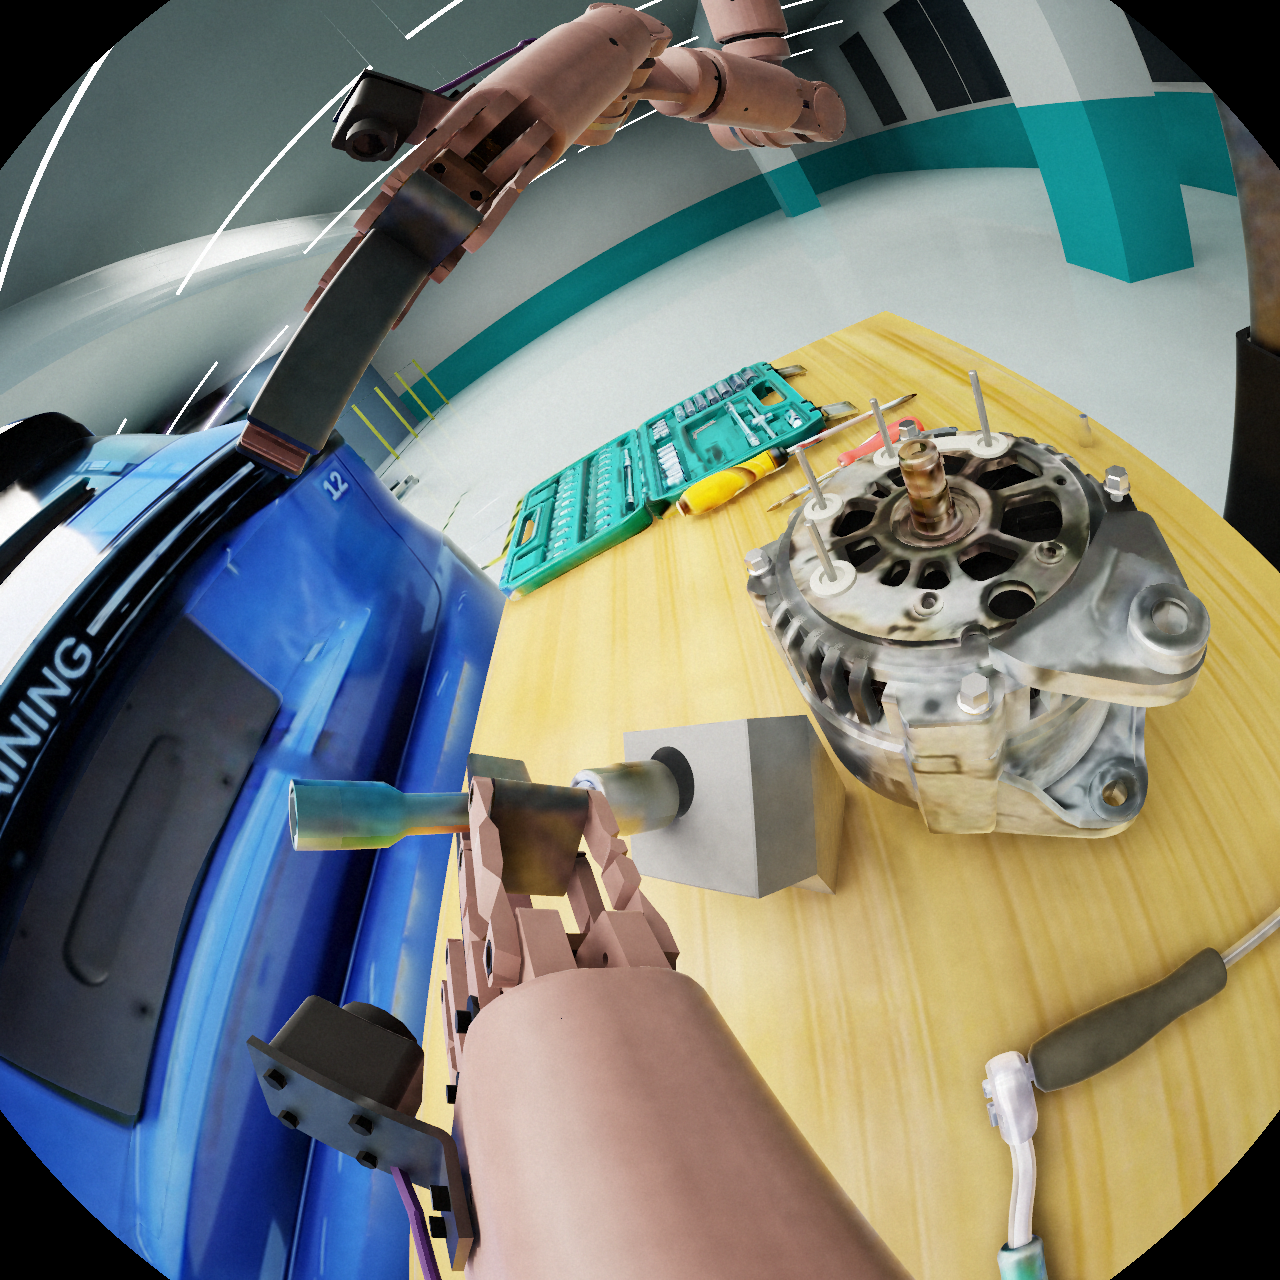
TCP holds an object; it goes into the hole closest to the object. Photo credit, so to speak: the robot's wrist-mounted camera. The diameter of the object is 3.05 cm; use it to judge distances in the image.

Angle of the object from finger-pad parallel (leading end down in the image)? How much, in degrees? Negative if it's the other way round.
-1

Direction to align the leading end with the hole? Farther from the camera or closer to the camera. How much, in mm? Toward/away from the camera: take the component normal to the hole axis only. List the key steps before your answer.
Leading end at x=654, y=794, hole at x=669, y=782
Gap along the axis ≈ 3.7 mm
Pushed straight in, it lands at x=661, y=793
Its miss has a component of 9.2 px farther from the camera
Scale that way ≈ 1.48 px/mm
Offset = 9.2 / 1.48 = 6.2 mm
Answer: 6.2 mm closer

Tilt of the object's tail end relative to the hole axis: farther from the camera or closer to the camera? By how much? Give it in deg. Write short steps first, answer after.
If it were straight, the object would be seen about 52° from end-on
It's seen about 48° from end-on
Its tail end leans 52 - 48 = 4° closer to the camera, so its leading end points farther from the camera
Answer: 4° closer

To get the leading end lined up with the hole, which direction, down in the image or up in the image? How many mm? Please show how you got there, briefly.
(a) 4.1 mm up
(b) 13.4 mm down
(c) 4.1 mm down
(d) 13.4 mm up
Leading end at x=654, y=794, hole at x=669, y=782
Gap along the axis ≈ 3.7 mm
Pushed straight in, it lands at x=661, y=793
Its miss has a component of 9.5 px down in the image
Scale that way ≈ 2.3 px/mm
Offset = 9.5 / 2.3 = 4.1 mm
Answer: a
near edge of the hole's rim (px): x=693, y=778
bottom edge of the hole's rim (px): x=674, y=819
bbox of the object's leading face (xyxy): [631, 759, 680, 829]
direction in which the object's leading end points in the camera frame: [0.75, 0.08, 0.65]
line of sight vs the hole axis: 50°
